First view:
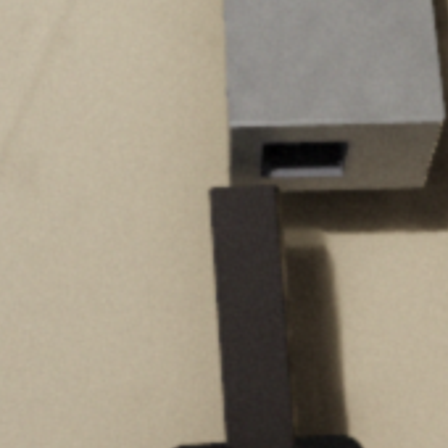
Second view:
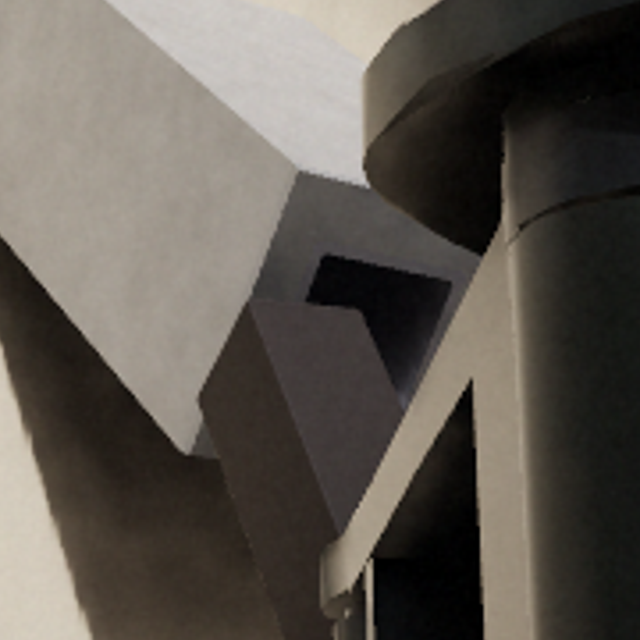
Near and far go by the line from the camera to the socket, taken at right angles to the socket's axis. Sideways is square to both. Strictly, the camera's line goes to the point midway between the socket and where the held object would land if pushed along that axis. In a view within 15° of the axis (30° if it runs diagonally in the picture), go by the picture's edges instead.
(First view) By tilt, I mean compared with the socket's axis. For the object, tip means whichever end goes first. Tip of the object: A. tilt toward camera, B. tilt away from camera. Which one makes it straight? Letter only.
B

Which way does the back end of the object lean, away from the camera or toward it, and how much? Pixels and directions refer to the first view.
Away from the camera, 21.0 degrees.

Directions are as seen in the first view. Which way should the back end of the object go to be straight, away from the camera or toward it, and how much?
Toward the camera, 21.0 degrees.

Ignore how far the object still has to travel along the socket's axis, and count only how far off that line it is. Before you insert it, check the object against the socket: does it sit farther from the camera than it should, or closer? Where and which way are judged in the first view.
Farther

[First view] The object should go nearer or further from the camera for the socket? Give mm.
Nearer, 0.6 mm.

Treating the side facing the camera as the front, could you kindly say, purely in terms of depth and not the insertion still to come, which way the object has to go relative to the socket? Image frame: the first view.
Toward the front

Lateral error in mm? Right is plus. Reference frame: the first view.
-7.0 mm
